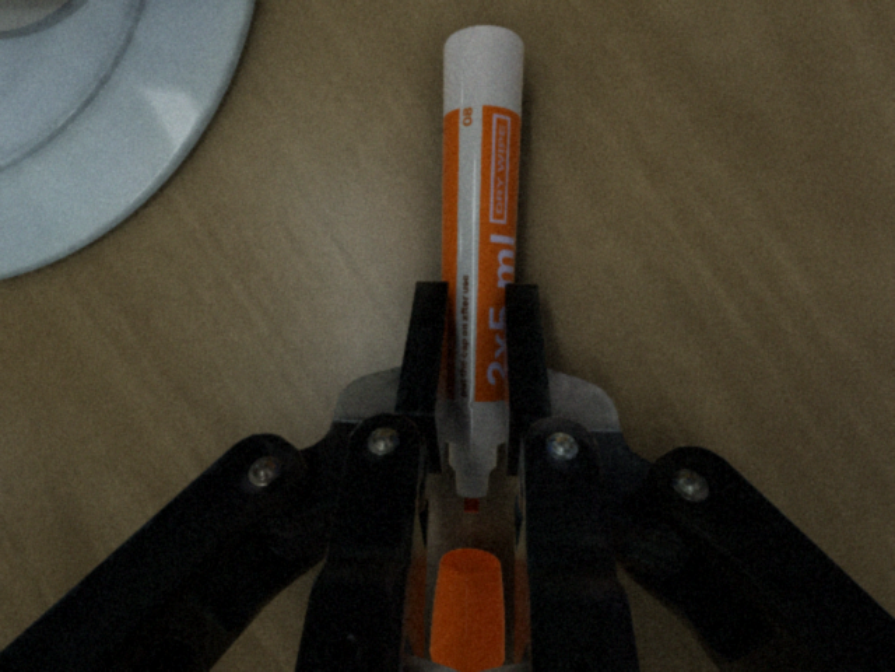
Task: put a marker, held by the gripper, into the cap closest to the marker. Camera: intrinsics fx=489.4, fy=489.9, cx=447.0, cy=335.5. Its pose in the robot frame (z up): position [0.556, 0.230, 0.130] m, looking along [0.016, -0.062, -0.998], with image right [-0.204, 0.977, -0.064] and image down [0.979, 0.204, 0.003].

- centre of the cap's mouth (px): [470, 561]
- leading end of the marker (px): [471, 515]
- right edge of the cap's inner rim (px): [496, 562]
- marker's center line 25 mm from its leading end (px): [473, 413]
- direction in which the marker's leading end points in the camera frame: [-0.02, 1.00, 0.05]
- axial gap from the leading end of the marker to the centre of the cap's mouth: 12 mm
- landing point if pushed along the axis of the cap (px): [469, 564]
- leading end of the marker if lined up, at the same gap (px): [472, 512]
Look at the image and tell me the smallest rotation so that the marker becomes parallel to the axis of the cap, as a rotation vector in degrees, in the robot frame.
[0, -2, -1]
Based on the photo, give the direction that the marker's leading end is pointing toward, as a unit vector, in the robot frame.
[0.98, 0.18, -0.04]
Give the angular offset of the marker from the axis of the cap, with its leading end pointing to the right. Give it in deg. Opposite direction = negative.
1
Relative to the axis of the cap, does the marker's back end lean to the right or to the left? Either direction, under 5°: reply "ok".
ok
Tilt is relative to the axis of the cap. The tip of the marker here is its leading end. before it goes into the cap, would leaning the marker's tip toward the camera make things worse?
no
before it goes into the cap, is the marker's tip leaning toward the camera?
no
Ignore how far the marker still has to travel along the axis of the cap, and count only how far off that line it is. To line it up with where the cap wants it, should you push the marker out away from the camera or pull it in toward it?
Push out
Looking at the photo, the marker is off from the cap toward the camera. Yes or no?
Yes
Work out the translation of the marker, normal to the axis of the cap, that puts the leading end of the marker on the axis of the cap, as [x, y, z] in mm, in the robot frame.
[0.0, 0.2, -1.8]
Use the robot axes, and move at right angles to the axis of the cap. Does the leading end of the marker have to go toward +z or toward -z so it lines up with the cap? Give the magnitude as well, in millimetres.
2 mm -z
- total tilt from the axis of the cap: 2°
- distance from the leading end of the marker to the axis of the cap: 2 mm
